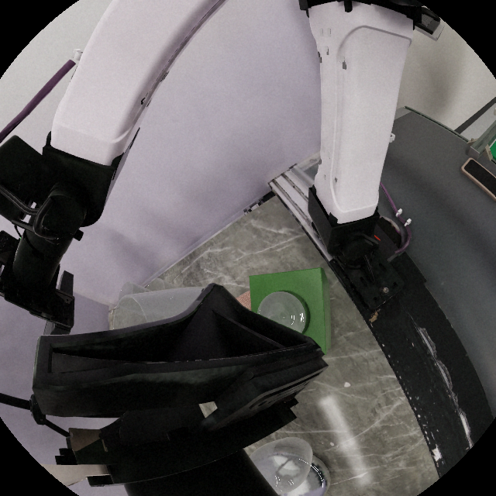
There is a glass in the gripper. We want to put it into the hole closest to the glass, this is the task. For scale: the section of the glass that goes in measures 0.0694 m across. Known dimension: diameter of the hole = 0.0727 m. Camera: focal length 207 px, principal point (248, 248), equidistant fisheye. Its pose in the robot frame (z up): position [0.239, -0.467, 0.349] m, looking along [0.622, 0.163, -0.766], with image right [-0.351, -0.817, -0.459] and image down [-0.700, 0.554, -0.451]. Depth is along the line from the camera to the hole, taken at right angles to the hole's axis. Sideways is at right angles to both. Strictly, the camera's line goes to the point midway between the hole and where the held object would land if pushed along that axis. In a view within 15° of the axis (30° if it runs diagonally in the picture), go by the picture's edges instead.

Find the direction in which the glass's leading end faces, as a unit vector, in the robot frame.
[0.19, -0.23, -0.95]
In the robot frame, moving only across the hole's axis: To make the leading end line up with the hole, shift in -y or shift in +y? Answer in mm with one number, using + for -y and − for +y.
0.2
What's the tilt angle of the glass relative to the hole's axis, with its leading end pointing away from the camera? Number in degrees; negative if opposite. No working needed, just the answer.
-5
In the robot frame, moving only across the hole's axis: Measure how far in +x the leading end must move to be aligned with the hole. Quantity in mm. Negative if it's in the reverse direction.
-0.6
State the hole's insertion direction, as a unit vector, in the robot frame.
[0.28, -0.16, -0.95]
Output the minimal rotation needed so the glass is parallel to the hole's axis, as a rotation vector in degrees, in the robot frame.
[4, -5, 2]
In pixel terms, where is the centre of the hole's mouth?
(284, 316)
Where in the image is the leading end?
(280, 317)
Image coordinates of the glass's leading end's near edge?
(303, 305)
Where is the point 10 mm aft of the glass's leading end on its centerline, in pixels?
(277, 318)
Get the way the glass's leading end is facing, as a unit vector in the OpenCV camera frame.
[0.56, 0.17, 0.81]
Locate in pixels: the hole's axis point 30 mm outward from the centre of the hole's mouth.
(276, 320)
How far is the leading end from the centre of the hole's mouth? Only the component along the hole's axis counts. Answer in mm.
Unclear at this size: probably 0 to 20 mm. A closer look would settle it.
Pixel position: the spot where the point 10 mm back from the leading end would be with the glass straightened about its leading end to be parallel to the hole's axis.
(278, 319)
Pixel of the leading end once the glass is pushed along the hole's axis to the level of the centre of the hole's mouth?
(283, 316)
